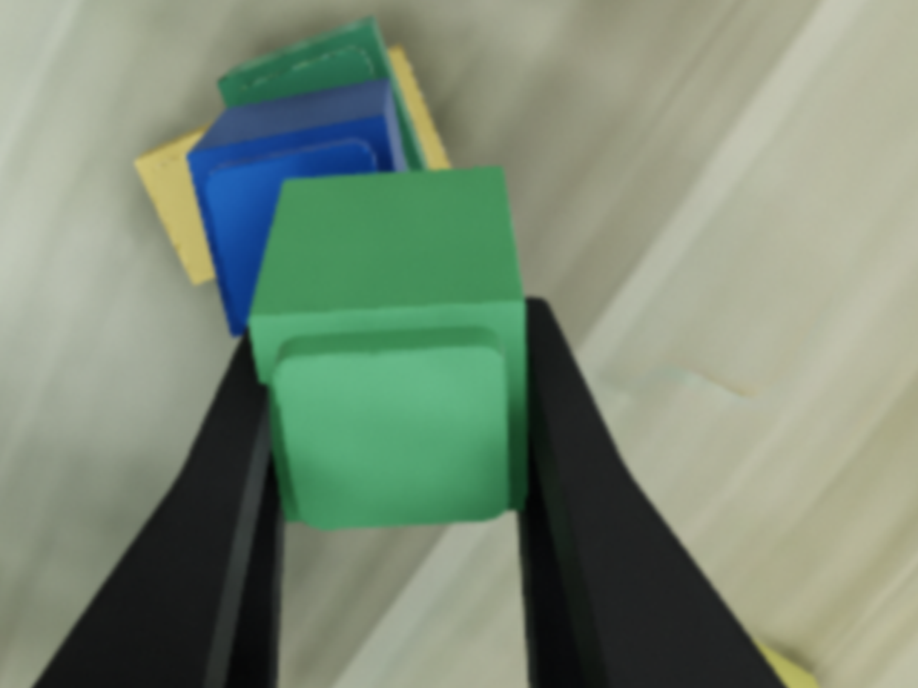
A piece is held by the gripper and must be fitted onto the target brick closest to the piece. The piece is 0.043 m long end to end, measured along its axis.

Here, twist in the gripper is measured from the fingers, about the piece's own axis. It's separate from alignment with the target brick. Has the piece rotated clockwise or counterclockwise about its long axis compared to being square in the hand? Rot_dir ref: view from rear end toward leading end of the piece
Counterclockwise
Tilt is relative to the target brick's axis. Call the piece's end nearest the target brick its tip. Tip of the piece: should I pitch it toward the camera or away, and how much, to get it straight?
Away, 10°
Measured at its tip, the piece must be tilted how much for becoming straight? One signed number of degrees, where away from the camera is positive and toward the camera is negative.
+10°
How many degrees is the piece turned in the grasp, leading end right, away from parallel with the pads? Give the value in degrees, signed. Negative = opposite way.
1
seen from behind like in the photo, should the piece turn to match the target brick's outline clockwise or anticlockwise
anticlockwise
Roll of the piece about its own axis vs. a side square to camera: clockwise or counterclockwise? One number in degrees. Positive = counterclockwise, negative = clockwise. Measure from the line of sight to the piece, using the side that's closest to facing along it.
6
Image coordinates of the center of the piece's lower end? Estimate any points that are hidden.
[400, 266]
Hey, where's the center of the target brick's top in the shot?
[301, 239]
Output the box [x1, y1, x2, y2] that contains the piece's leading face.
[282, 163, 507, 359]
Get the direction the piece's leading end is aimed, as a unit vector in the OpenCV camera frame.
[-0.04, -0.57, 0.82]
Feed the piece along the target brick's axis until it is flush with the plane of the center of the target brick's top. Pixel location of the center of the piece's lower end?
[400, 256]
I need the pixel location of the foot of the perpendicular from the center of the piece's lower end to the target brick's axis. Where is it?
[298, 248]
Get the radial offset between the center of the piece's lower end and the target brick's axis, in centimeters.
1.6
